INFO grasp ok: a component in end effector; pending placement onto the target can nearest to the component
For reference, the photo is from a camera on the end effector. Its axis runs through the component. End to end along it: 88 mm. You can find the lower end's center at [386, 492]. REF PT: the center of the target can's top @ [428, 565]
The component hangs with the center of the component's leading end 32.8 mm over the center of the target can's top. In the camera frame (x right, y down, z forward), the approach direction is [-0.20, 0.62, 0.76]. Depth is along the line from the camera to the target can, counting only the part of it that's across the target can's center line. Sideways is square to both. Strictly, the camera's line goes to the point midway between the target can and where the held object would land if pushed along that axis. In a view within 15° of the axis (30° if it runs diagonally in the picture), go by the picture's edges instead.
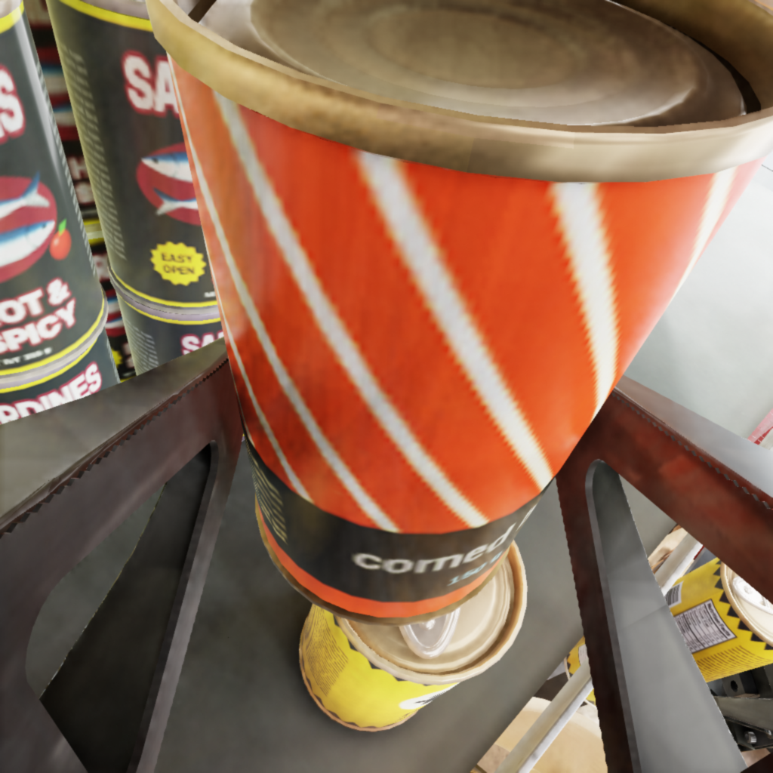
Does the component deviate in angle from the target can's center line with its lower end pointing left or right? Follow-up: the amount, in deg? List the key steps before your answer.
Lower end at [386, 492]
50 mm back along its center line: [420, 317]
If it were straight, that would be at [459, 322]
The difference has a component of 34.9 px left
At about 7.2 px/mm, that's 34.9 / 7.2 = 4.8 mm
Its upper end leans asin(4.8 / 50) = 6° that way, so its lower end points right
Answer: Right, 6 deg
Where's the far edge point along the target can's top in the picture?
[468, 488]
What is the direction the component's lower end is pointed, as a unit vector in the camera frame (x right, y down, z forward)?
[-0.09, 0.63, 0.77]
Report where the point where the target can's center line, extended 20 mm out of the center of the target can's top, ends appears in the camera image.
[451, 534]
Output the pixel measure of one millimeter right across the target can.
4.0
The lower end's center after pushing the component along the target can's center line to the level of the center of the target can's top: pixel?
[361, 552]
